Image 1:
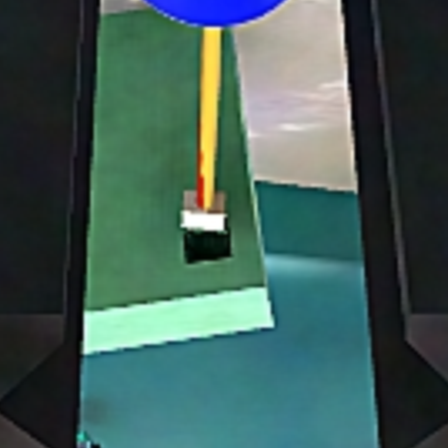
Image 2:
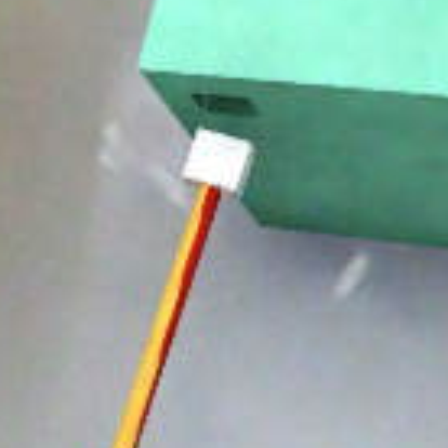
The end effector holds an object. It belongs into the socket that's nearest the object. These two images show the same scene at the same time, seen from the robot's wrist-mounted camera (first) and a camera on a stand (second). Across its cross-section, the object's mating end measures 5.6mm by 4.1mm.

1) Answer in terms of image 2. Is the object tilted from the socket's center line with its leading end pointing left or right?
Right

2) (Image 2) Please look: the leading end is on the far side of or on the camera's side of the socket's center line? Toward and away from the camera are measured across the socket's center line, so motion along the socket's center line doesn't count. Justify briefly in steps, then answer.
Image 2: leading end at (227, 139), socket at (225, 105)
Image 1: leading end at (203, 216), socket at (207, 243)
Let g be the gap along the axis, d the offset away from image 2's camera, and s the offset to the right in image 2
s ≈ 1.0 mm
In image 2 it looks 3.2 mm out along the axis: 0.94 g + 0.35 d = 3.2
In image 1 it looks 3.6 mm out along the axis: 0.34 g + 0.81 d + 0.48 s = 3.6
Solving: g = 2.3 mm, d = 2.9 mm
=> Far side

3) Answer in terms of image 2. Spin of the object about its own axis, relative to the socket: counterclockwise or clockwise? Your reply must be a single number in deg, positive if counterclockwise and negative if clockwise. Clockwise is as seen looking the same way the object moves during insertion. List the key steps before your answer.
Across its leading end, its midline runs from (201, 132) to (254, 147)
Matched to the socket, that would run from (202, 134) to (253, 145)
So it's rolled about 10° clockwise
=> -10

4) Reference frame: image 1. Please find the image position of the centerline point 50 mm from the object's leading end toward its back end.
(208, 71)

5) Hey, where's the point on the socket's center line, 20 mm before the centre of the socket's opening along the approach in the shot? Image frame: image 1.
(191, 191)

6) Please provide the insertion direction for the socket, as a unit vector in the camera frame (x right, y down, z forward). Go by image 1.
[0.10, 0.52, 0.85]

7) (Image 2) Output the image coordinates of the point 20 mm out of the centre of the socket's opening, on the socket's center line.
(178, 305)

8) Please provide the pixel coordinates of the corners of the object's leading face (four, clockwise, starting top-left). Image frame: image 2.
(199, 125), (252, 140), (256, 153), (204, 138)

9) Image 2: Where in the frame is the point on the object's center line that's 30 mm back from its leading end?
(119, 442)

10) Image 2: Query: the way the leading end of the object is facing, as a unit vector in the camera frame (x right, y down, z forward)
[0.31, -0.81, 0.49]

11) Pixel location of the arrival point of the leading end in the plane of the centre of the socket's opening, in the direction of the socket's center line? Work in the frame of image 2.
(233, 117)

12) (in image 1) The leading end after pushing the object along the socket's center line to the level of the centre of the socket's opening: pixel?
(205, 222)

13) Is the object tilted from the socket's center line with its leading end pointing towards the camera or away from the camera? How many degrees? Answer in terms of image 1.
Away, 3°

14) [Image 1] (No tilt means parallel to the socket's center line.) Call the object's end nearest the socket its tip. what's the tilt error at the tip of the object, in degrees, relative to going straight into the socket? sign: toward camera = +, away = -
-3°
